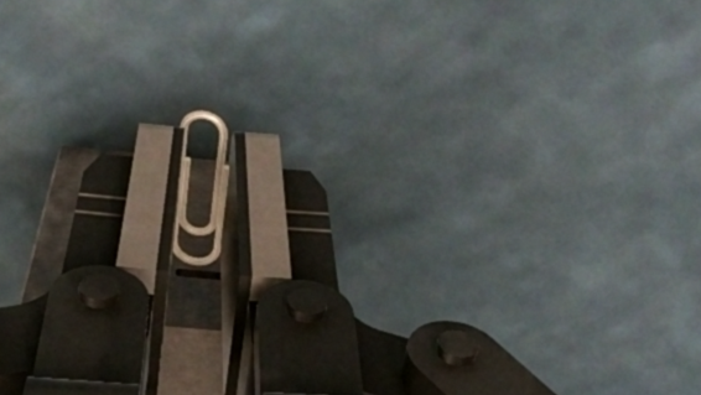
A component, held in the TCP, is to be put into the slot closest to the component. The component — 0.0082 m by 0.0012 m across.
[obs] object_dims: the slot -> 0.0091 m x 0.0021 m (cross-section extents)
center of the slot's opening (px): [203, 274]
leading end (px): [193, 263]
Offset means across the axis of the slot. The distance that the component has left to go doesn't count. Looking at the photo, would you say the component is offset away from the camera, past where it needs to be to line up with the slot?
No
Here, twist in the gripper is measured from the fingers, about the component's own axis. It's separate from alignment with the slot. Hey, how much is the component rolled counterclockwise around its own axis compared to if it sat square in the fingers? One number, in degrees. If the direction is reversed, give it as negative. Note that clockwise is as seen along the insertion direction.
-12
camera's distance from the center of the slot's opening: 23.1 cm
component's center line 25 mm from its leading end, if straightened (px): [206, 131]
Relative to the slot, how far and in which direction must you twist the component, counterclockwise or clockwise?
Twist it 10° counterclockwise.
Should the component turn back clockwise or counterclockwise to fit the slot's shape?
counterclockwise
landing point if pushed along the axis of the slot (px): [190, 290]
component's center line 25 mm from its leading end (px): [207, 132]
